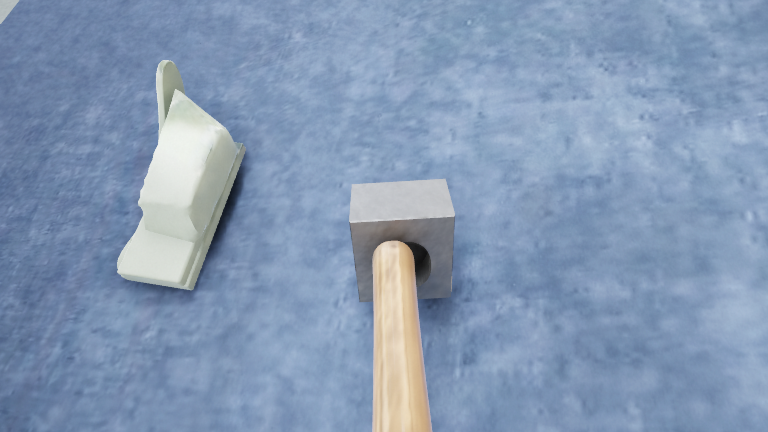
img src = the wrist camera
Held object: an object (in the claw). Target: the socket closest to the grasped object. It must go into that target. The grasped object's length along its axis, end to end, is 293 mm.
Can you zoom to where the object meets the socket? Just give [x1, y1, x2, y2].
[270, 140, 560, 430]
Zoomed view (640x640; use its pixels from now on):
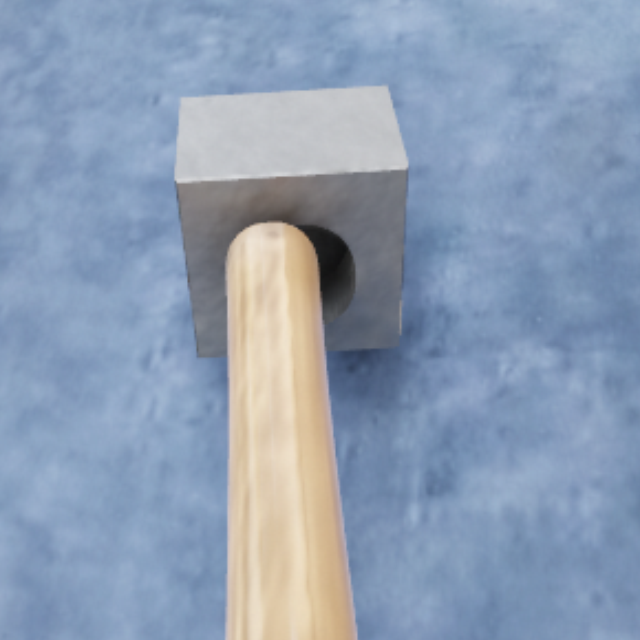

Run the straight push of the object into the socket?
Not yet. Move the object 6 mm right and 7 mm farther from the camera. Then guide it straight in.

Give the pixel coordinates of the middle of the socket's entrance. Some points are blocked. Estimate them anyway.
(300, 279)

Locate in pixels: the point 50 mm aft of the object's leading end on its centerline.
(282, 448)

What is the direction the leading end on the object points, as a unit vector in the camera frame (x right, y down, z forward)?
[-0.02, -0.57, 0.82]

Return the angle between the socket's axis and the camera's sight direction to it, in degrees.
42°

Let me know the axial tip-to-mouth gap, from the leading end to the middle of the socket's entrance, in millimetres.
3 mm

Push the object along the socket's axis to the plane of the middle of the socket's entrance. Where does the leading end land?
(271, 256)

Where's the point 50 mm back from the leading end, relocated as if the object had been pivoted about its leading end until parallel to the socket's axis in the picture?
(283, 450)
